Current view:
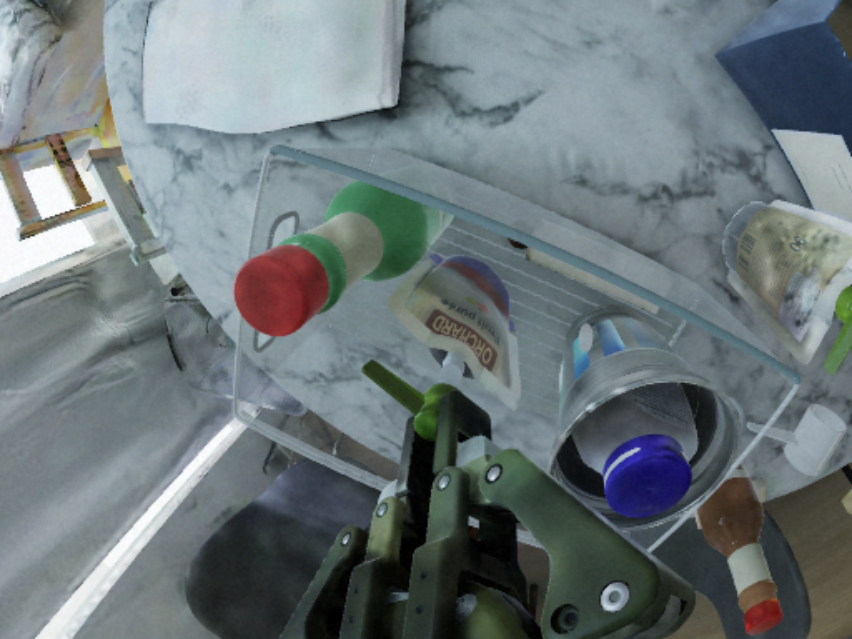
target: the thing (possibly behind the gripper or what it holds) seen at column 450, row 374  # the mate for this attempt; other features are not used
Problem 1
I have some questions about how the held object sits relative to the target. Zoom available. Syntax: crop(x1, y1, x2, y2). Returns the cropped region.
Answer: crop(390, 340, 560, 510)
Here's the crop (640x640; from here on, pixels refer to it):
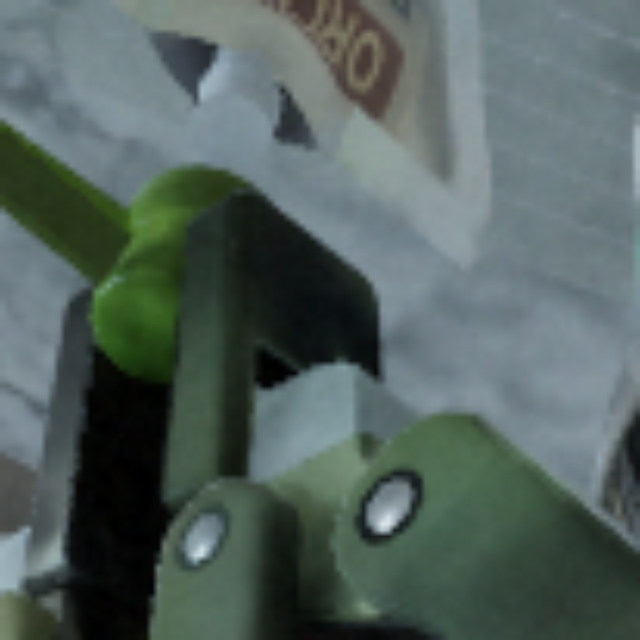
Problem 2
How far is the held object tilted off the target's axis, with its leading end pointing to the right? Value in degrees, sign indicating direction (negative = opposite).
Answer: 7.9
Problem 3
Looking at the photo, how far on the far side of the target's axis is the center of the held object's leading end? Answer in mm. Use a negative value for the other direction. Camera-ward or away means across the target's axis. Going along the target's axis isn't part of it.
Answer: 3
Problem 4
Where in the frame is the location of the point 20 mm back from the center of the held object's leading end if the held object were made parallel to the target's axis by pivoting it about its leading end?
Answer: (177, 350)
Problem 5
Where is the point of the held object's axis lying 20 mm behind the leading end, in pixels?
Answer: (153, 328)
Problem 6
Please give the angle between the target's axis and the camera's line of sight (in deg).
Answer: 32.9°
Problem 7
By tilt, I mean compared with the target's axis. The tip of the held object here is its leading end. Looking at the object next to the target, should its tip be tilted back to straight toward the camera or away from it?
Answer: Its tip should be tilted back toward the camera.
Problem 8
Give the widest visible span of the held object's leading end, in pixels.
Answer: 160 px
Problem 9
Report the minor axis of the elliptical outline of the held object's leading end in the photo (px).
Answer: 134 px
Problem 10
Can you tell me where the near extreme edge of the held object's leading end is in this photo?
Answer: (237, 165)
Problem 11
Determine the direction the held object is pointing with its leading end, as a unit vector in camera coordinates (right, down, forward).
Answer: [0.33, -0.29, 0.90]
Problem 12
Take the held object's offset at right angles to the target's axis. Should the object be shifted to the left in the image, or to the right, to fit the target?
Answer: It should be shifted to the left.
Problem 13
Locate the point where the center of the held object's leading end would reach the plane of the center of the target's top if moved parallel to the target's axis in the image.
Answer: (237, 160)
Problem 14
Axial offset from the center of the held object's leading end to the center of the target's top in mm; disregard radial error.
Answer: 14 mm
